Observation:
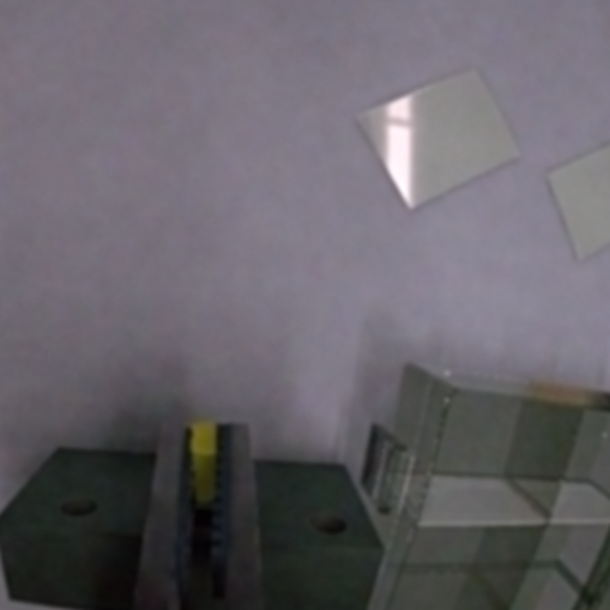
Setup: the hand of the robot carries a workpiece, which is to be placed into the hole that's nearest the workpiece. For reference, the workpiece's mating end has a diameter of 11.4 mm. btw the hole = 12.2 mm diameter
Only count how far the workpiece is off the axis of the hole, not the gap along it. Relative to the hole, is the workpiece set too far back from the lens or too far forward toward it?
Too far back from the lens, 3.9 mm.

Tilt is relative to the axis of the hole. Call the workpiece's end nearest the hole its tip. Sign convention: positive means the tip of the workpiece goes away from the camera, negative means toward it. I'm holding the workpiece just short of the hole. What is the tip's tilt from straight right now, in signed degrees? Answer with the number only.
23.6

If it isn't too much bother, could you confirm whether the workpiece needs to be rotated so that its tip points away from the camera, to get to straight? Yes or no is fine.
No
